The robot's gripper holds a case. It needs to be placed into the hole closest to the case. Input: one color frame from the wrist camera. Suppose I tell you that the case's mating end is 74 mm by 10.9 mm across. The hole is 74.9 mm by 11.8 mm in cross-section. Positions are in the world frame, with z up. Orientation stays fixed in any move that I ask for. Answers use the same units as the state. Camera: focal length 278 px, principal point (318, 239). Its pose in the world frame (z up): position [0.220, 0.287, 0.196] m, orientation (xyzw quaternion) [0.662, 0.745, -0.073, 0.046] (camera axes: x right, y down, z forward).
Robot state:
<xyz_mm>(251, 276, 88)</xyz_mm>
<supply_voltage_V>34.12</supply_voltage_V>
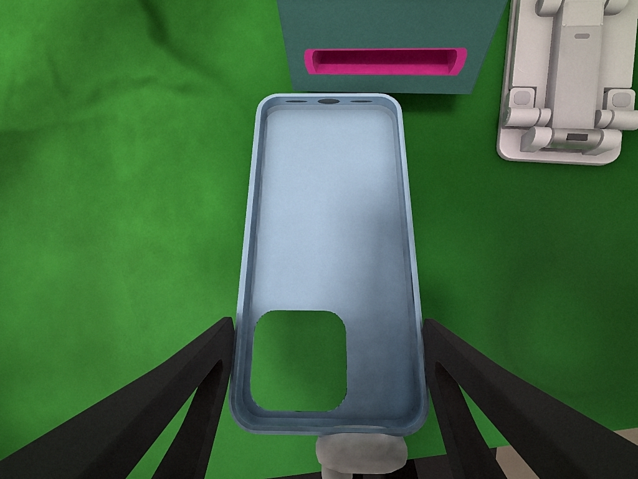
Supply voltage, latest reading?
34.12 V
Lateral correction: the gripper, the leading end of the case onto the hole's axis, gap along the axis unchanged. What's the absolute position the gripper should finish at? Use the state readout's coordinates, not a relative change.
(248, 301, 93)
